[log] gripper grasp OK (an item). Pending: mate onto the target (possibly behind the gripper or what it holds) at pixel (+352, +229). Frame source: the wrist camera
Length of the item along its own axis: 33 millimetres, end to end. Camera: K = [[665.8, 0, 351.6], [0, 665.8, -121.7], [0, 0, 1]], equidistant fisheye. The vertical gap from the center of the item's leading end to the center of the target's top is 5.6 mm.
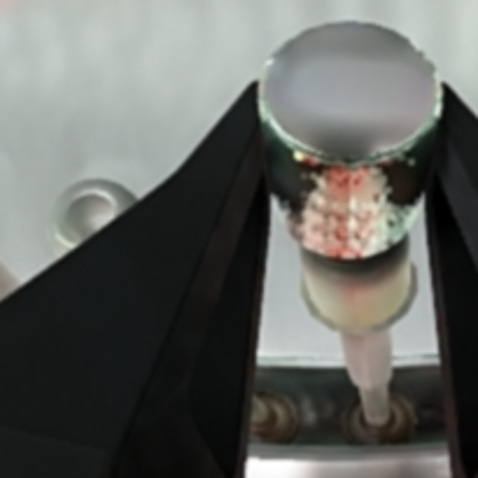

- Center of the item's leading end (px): [347, 192]
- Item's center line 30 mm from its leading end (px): [350, 94]
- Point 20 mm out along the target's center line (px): [345, 175]
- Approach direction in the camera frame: [0.05, 0.82, 0.57]
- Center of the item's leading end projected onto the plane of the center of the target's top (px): [349, 206]
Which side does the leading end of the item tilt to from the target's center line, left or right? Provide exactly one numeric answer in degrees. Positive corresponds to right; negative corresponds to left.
-4
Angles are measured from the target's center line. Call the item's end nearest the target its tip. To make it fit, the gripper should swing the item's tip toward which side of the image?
Right
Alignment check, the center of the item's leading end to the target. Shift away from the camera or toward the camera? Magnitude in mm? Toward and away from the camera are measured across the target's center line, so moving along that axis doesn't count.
Toward, 4.8 mm
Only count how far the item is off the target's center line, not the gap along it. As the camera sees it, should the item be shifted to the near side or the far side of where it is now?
the near side
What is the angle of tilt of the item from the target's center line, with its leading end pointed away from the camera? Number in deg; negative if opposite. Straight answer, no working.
1
